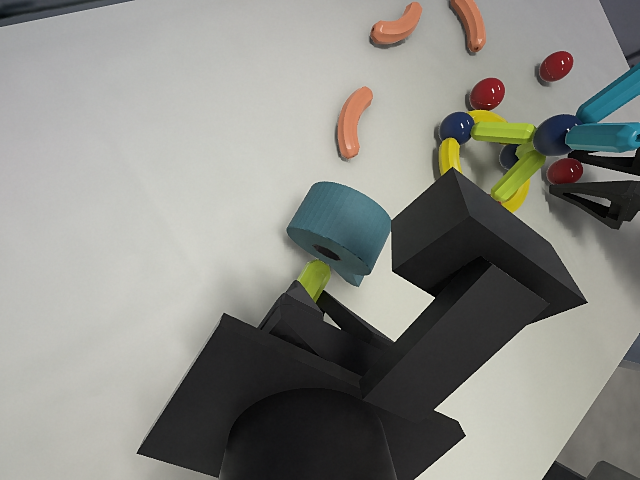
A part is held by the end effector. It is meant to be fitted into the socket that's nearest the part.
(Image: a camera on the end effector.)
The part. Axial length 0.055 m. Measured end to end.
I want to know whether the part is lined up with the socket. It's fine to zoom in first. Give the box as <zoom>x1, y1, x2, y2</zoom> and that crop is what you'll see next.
<zoom>280, 210, 380, 310</zoom>
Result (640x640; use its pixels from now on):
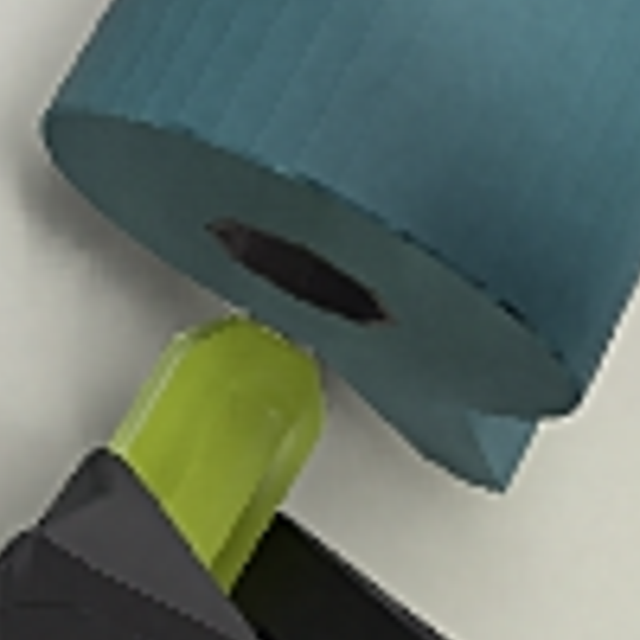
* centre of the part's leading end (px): (275, 336)
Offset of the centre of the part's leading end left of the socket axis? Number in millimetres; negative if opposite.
-0.7
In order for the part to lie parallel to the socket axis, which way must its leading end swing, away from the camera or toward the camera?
away
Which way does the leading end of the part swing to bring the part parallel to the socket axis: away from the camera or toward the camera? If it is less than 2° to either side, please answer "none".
away
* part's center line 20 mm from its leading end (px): (183, 493)
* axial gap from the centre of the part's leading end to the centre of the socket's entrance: 6.6 mm
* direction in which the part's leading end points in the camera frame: [0.51, -0.86, 0.01]
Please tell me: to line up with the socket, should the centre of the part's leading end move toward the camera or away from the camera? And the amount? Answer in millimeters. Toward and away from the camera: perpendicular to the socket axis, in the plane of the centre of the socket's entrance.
Can't tell exactly from this view: somewhere between 8.0 mm toward and 5.0 mm away. A closer look or another angle would help.
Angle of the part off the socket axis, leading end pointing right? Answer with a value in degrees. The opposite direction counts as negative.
2
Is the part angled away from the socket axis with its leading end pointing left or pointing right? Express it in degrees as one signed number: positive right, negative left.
2
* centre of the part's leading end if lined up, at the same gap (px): (273, 327)
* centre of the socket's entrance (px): (301, 275)
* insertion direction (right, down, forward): [0.47, -0.85, 0.26]
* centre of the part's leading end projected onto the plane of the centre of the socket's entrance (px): (303, 284)
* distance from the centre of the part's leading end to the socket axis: 3.5 mm
